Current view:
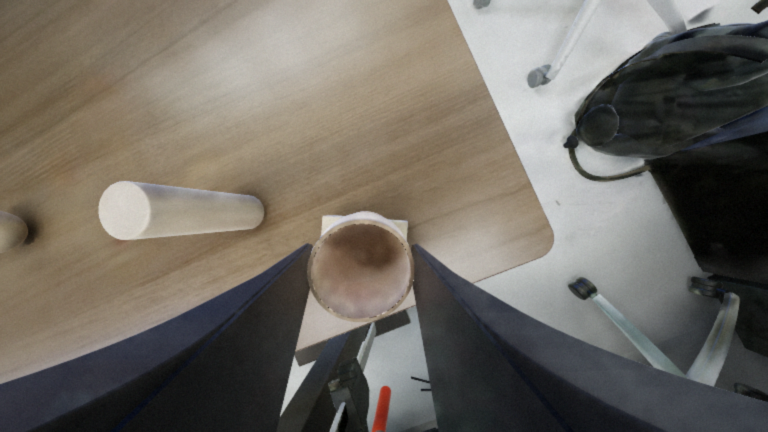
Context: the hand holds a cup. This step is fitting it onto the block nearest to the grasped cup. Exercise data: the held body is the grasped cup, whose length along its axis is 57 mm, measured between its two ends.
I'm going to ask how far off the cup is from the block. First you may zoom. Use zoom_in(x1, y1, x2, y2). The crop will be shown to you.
zoom_in(250, 120, 430, 300)
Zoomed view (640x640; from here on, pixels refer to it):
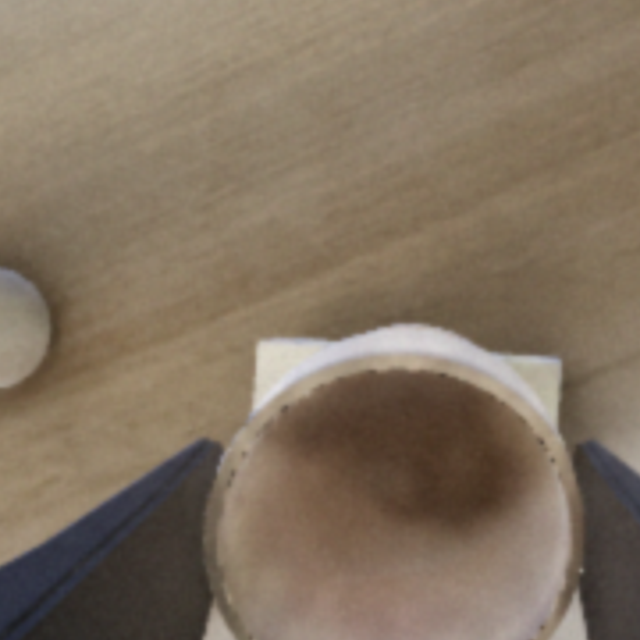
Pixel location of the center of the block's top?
(400, 424)
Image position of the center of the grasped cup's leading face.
(409, 432)
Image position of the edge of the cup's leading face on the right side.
(517, 429)
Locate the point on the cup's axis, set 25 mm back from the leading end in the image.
(405, 468)
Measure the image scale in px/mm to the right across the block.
5.0
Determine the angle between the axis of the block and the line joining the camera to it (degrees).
13
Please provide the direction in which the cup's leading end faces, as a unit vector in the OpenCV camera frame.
[-0.05, -0.12, 0.99]
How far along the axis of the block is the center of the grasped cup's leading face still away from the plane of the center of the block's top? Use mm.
Unclear from nearly end-on: about 0 to 12 mm. A look from the side would settle it.
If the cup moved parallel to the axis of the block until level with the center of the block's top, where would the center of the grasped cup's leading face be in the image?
(415, 428)
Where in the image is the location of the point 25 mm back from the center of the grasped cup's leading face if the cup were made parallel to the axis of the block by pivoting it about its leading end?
(379, 451)
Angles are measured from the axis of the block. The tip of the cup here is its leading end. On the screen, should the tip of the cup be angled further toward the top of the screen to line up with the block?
No
